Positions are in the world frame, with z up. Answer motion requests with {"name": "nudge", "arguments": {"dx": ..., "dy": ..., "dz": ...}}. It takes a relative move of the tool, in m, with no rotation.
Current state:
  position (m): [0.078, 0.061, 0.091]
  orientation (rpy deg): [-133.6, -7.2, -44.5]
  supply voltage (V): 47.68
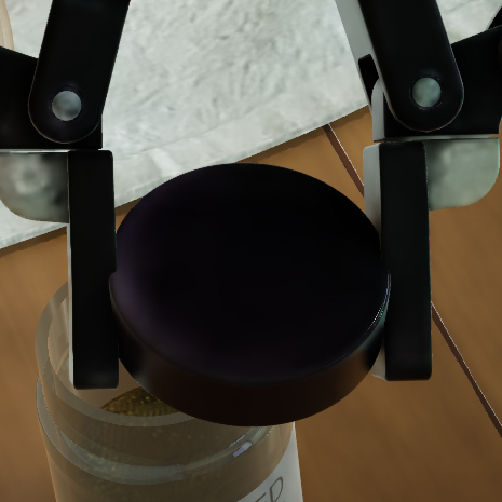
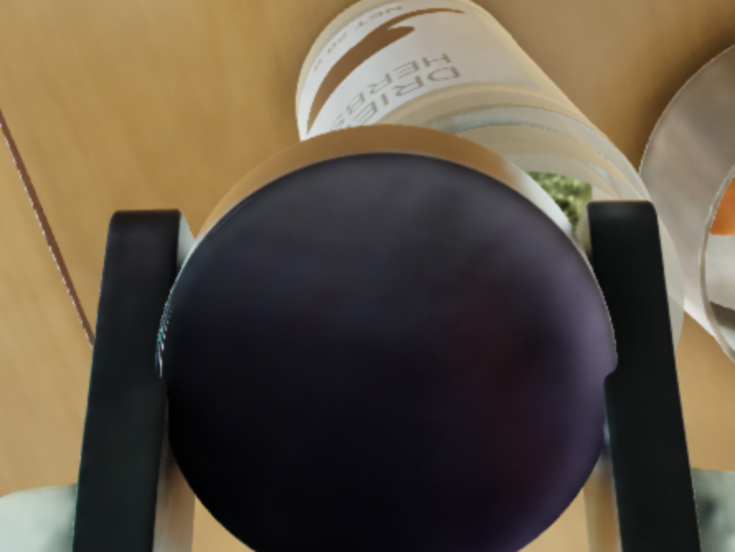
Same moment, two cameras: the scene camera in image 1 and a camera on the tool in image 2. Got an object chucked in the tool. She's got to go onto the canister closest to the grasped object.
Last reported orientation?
[-133.6, -7.2, -44.5]
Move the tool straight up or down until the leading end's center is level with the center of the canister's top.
{"name": "nudge", "arguments": {"dx": 0.000, "dy": 0.000, "dz": -0.005}}
